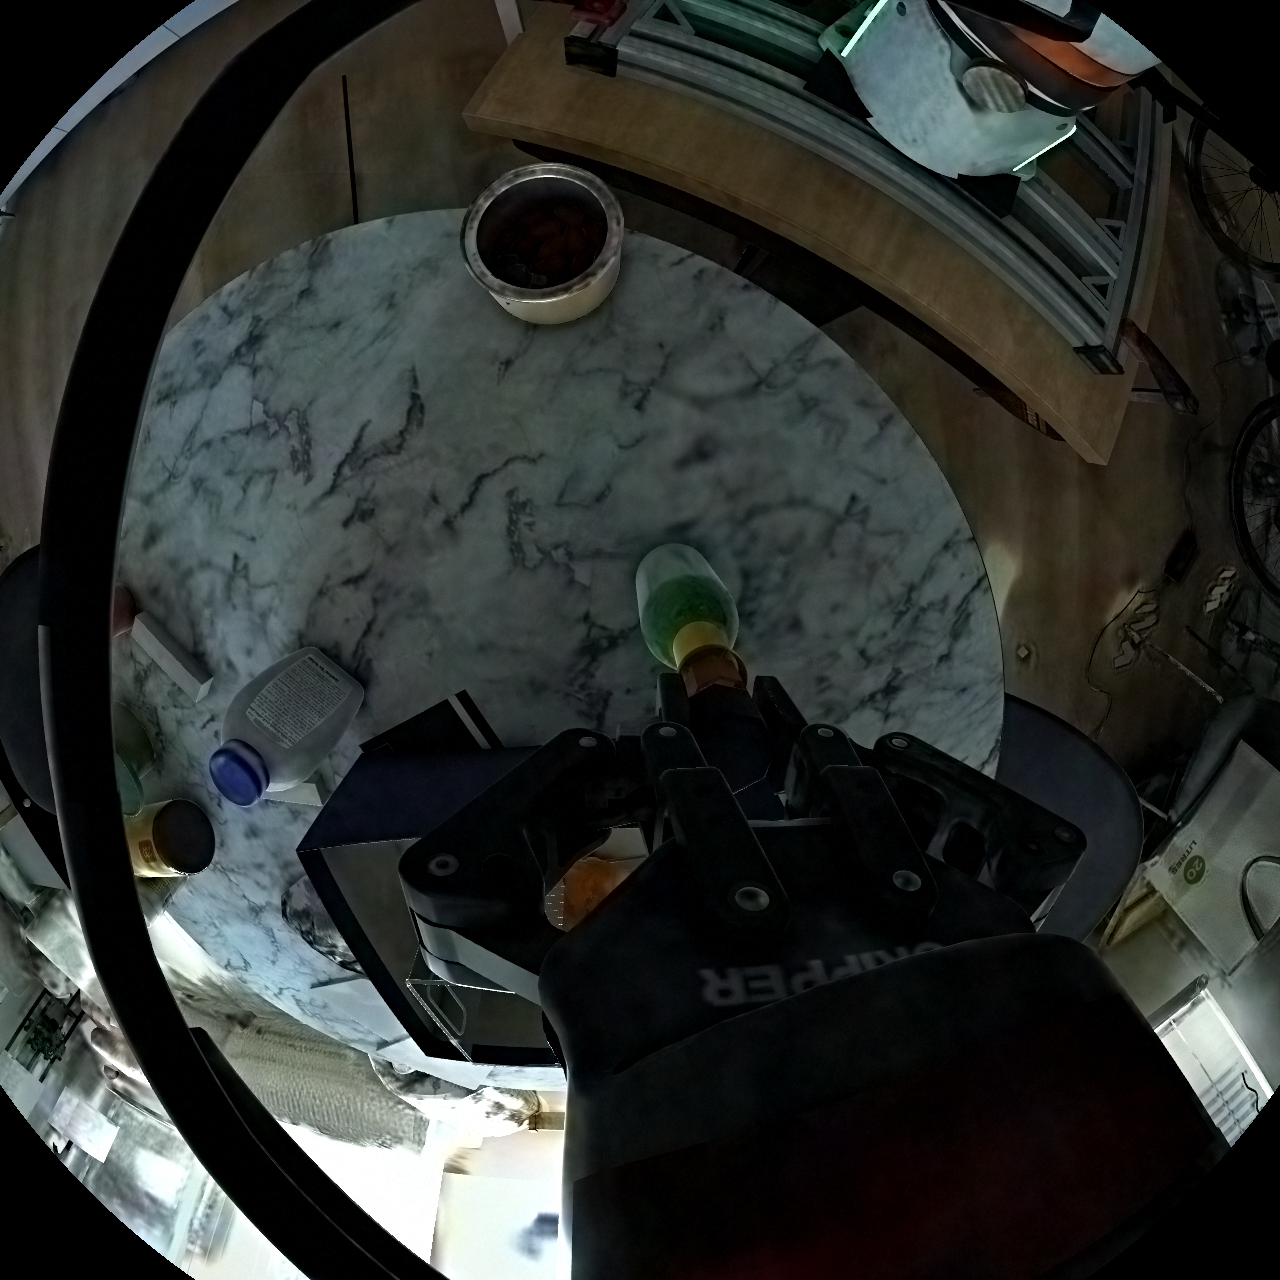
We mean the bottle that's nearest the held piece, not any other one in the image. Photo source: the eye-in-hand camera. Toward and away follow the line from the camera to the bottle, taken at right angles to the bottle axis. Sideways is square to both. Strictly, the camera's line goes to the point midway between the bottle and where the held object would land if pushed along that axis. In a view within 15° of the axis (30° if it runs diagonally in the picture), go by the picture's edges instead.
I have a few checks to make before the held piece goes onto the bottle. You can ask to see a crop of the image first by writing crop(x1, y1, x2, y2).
crop(630, 610, 790, 770)
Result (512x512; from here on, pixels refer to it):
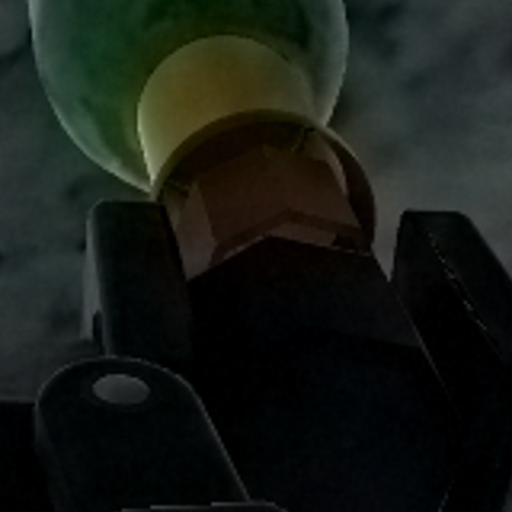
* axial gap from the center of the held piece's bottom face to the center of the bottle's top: 19.2 mm
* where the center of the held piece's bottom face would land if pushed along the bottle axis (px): (250,266)
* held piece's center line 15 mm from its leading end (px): (308,434)
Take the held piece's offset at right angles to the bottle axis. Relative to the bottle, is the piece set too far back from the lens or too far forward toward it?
Too far forward toward the lens, 5.8 mm.
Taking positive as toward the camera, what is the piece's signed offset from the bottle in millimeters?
+5.8 mm
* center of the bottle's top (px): (292,301)
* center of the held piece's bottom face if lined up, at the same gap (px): (325,391)
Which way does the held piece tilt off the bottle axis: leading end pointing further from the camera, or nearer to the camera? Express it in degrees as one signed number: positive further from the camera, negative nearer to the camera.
1
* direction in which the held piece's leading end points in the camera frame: [-0.04, -0.34, 0.94]
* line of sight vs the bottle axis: 29°
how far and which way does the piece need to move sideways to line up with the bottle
2.9 mm right
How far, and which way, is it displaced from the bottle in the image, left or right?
2.9 mm left
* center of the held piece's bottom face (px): (280,353)
